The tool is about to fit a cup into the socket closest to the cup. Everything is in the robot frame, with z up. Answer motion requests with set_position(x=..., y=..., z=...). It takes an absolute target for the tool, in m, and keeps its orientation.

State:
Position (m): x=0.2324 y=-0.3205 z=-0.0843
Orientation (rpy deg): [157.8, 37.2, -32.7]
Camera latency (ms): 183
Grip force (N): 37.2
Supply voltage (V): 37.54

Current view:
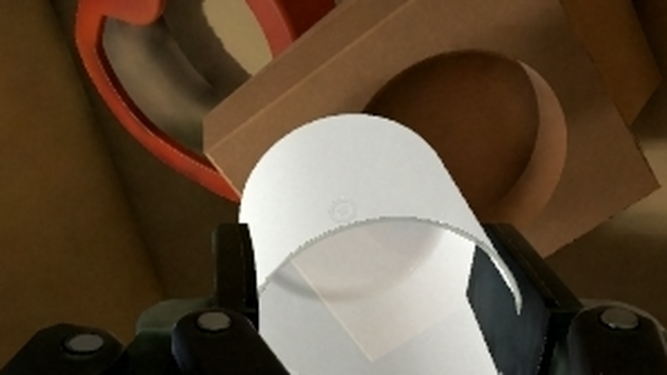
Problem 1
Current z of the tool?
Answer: -0.0843 m

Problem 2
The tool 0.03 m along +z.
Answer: set_position(x=0.2324, y=-0.3205, z=-0.0543)
